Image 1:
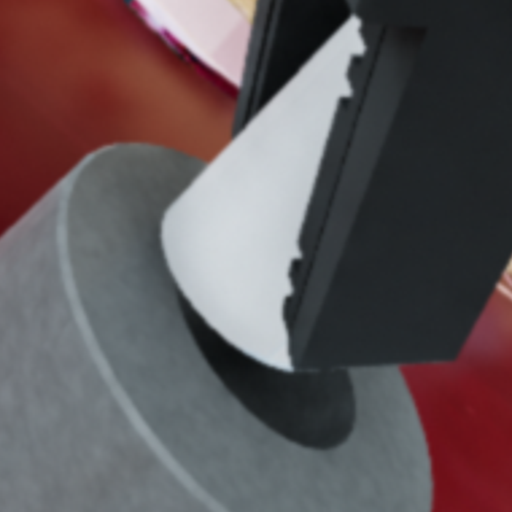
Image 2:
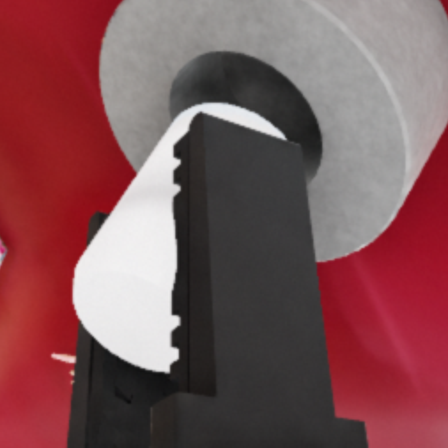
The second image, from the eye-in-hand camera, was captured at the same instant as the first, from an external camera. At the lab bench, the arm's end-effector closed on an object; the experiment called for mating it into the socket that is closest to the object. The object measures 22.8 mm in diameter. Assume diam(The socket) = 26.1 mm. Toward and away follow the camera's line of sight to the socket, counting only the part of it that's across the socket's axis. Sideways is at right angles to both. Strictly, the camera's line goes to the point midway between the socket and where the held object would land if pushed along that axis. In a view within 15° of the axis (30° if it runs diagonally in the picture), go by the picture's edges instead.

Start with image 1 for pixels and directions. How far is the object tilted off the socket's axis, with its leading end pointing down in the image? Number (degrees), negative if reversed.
4

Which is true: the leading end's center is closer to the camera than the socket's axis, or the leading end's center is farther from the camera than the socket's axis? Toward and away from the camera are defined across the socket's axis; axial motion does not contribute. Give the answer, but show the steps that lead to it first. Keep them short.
Image 1: leading end at [251, 279], socket at [269, 335]
Image 2: leading end at [233, 163], socket at [243, 128]
Let g be the gap along the axis, d the offset away from image 1's camera, and s the offset downward in image 1
s ≈ -5.7 mm
In image 1 it looks 2.1 mm out along the axis: 0.89 g + 0.46 d + 0.01 s = 2.1
In image 2 it looks 2.4 mm across the axis (right is positive): -0.77 d - 0.64 s = 2.4
Solving: g = 1.6 mm, d = 1.6 mm
Answer: Farther

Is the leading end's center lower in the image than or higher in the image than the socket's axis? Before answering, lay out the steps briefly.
Leading end at [251, 279], socket at [269, 335]
Gap along the axis ≈ 1.6 mm
Pushed straight in, it lands at [240, 288]
Its miss has a component of 54.6 px up in the image
Scale that way ≈ 9.65 px/mm
Offset = 54.6 / 9.65 = 5.7 mm
Answer: Higher

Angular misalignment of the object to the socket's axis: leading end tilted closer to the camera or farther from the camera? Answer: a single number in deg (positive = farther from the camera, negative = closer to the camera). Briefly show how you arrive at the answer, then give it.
Leading end at [251, 279]
10 mm back along its center line: [313, 218]
If it were straight, that would be at [320, 222]
The difference has a component of 2.8 px closer to the camera
At about 3.55 px/mm, that's 2.8 / 3.55 = 0.8 mm
Its tail end leans asin(0.8 / 10) = 5° that way, so its leading end points farther from the camera
Answer: 5
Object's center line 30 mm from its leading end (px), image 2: [145, 310]
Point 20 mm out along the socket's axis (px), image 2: [175, 207]
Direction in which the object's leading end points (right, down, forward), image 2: [0.35, -0.60, 0.72]
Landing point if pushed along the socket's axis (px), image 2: [238, 158]

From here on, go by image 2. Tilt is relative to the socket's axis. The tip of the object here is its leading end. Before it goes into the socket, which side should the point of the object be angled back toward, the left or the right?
It should be angled back toward the right.

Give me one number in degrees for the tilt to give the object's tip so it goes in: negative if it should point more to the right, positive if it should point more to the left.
-6°

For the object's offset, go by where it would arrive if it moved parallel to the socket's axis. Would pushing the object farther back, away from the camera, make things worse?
Yes
